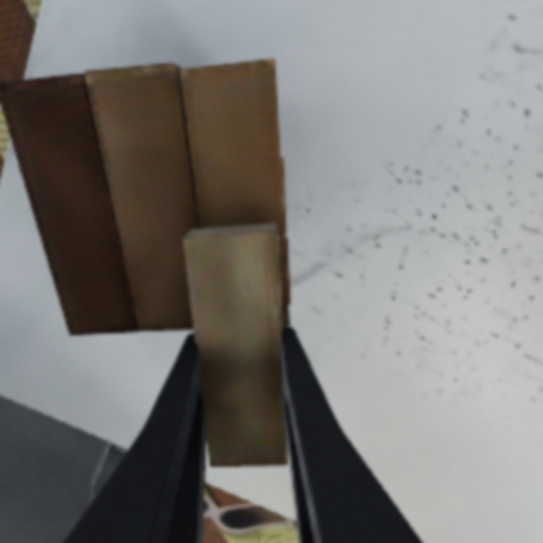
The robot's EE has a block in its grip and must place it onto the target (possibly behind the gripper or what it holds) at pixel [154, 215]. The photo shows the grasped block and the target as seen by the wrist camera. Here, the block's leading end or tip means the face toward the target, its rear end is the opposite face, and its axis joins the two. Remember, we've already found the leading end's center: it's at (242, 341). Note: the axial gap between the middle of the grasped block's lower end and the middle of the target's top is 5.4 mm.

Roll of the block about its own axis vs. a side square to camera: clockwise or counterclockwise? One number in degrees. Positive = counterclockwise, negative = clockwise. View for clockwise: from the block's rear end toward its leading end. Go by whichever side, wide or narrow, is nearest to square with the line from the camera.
7
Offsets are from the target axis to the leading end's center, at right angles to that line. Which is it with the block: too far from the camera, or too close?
Too far from the camera, 26.0 mm.
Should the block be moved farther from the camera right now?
No
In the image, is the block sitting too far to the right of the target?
Yes
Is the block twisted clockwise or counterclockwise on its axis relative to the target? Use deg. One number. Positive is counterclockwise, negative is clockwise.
-1
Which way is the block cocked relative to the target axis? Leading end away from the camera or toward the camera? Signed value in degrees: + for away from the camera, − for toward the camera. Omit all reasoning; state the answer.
4
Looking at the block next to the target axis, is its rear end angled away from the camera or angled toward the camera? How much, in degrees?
Toward, 4°
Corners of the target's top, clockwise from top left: (81, 70), (175, 57), (213, 329), (139, 335)
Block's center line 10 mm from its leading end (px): (241, 358)
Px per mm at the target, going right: 3.8
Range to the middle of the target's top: 11.1 cm
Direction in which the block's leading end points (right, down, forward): [0.07, -0.33, 0.94]
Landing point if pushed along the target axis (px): (242, 332)
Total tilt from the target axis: 4°
